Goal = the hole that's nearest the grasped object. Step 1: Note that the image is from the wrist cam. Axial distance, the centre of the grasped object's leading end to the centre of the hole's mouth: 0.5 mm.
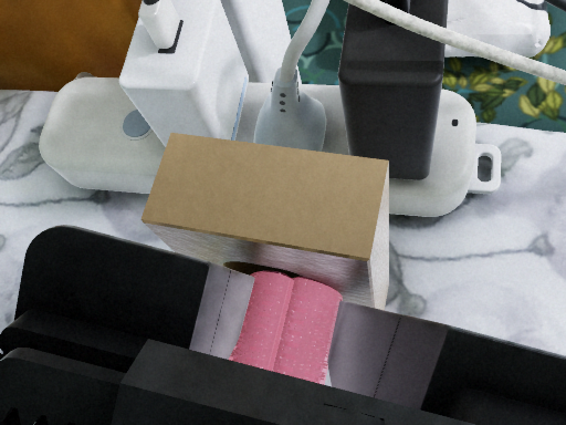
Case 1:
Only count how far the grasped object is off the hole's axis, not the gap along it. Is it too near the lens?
Yes

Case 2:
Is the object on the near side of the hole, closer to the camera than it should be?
Yes

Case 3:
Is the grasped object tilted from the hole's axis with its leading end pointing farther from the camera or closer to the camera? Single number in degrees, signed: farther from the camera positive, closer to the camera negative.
1

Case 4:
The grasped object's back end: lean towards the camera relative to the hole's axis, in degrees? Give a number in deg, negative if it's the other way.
1

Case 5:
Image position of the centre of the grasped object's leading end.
(296, 285)

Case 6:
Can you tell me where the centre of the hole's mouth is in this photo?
(270, 278)

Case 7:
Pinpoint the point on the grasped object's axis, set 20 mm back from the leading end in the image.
(280, 353)

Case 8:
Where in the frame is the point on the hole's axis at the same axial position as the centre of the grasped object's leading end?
(269, 280)

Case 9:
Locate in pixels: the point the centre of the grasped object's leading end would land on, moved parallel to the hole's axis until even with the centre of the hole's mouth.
(297, 283)
